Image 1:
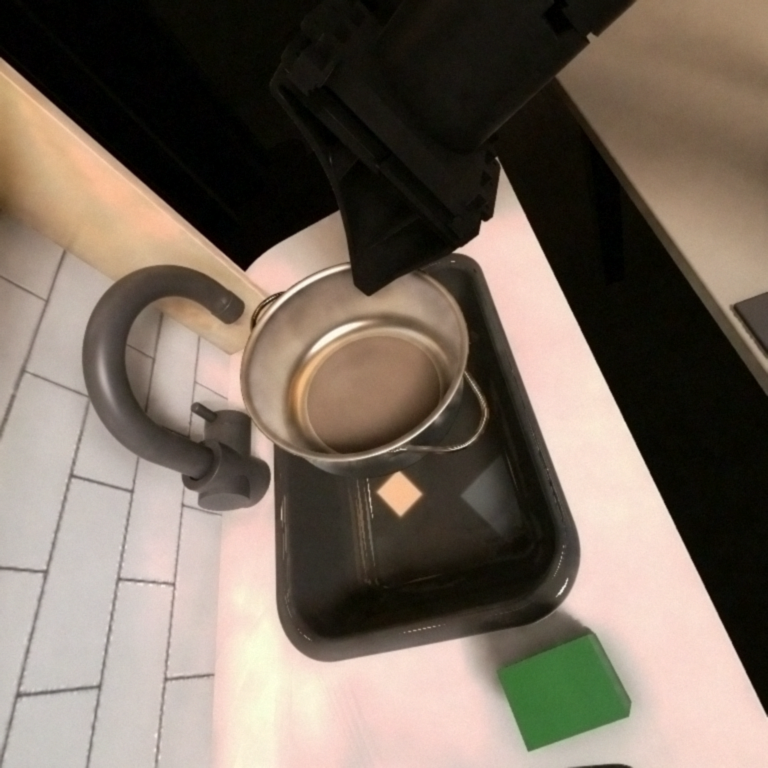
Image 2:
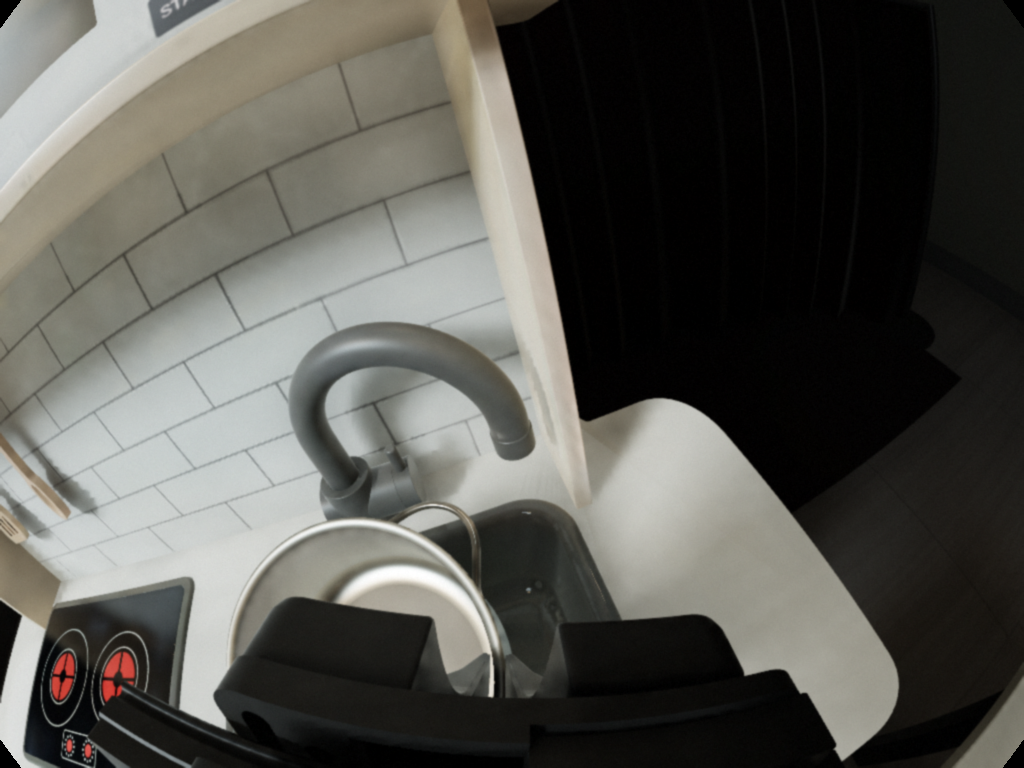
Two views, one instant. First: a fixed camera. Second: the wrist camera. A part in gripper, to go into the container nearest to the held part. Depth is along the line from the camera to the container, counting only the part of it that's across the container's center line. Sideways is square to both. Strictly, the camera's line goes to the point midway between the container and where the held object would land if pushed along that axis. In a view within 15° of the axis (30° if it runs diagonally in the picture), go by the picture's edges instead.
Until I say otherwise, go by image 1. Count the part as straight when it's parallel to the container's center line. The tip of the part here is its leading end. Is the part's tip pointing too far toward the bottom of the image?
Yes

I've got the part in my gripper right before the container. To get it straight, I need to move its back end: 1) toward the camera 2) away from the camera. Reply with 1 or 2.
2

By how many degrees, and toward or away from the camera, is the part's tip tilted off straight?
10.4 degrees, away from the camera.

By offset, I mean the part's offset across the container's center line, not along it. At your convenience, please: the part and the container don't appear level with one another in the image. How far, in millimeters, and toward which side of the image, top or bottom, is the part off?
Toward the top, 11.2 mm

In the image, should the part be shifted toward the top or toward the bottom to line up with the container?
Toward the bottom

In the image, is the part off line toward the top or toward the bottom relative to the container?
Toward the top

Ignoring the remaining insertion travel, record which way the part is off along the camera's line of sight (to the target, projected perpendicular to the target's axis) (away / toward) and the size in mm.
Away, 10.1 mm

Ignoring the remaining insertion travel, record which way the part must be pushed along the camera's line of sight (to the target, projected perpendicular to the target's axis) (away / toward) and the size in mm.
Toward, 10.1 mm

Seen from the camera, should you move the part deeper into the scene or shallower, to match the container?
Shallower
